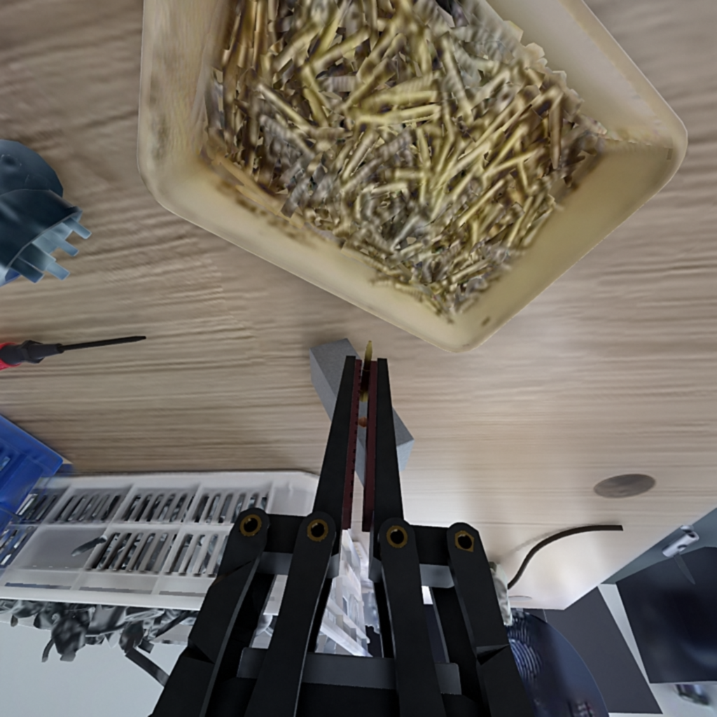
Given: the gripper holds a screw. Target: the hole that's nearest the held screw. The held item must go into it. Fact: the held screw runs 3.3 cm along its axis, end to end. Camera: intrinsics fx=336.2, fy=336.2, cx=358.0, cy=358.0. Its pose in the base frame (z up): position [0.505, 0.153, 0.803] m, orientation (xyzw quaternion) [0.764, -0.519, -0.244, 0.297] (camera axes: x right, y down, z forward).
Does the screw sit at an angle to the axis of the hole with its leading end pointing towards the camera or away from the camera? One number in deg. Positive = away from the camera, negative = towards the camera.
-16
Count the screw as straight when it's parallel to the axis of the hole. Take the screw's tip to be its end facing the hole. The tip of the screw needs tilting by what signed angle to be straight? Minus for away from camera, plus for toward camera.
-16°
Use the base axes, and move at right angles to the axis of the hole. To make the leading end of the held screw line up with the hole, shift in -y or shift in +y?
-y
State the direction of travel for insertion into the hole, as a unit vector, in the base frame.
[-0.96, -0.28, 0.00]
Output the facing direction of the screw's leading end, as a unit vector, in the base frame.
[-0.93, -0.26, 0.28]
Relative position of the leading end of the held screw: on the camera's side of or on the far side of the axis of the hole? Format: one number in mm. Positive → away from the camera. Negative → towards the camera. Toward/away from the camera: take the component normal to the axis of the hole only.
-7
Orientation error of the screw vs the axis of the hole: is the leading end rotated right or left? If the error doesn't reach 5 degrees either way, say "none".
none
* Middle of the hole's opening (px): (364, 422)
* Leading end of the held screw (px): (363, 398)
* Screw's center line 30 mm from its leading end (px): (369, 347)
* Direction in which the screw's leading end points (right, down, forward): [-0.09, 0.87, 0.49]
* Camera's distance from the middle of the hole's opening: 20.4 cm
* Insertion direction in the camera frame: [-0.06, 0.70, 0.71]
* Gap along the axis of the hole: 32 mm
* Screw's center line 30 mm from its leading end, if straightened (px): (367, 357)
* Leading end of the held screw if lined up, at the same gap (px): (368, 388)
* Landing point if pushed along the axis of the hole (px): (359, 432)
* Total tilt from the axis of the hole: 16 degrees
